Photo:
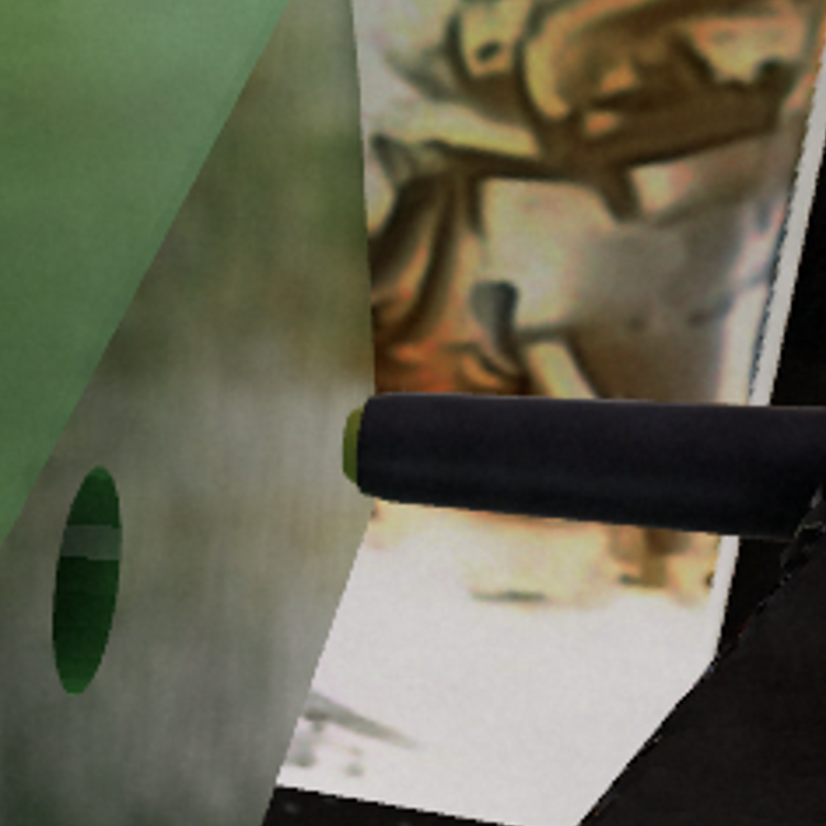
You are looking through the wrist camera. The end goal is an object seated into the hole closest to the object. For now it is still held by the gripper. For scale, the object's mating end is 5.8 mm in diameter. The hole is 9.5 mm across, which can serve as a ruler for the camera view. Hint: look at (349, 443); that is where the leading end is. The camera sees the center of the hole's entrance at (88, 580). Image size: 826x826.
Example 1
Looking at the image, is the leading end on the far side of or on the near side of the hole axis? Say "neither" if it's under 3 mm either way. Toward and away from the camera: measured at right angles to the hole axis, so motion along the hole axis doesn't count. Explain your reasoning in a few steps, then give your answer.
Leading end at (349, 443), hole at (88, 580)
Gap along the axis ≈ 9.1 mm
Pushed straight in, it lands at (151, 431)
Its miss has a component of 46.9 px to the far side
Scale that way ≈ 6.27 px/mm
Offset = 46.9 / 6.27 = 7.5 mm
=> Far side
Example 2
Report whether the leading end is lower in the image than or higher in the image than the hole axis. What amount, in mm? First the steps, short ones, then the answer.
Leading end at (349, 443), hole at (88, 580)
Gap along the axis ≈ 9.1 mm
Pushed straight in, it lands at (151, 431)
Its miss has a component of 152.7 px toward the top of the picture
Scale that way ≈ 23.33 px/mm
Offset = 152.7 / 23.33 = 6.5 mm
=> Higher, 6.5 mm
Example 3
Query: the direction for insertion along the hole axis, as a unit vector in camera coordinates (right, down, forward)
[-1.00, -0.05, 0.06]
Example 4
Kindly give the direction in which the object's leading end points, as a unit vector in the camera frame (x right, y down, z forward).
[-1.00, -0.05, 0.07]
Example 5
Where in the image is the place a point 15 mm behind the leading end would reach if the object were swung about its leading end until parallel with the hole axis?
(680, 464)
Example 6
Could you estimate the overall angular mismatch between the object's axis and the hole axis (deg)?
1°
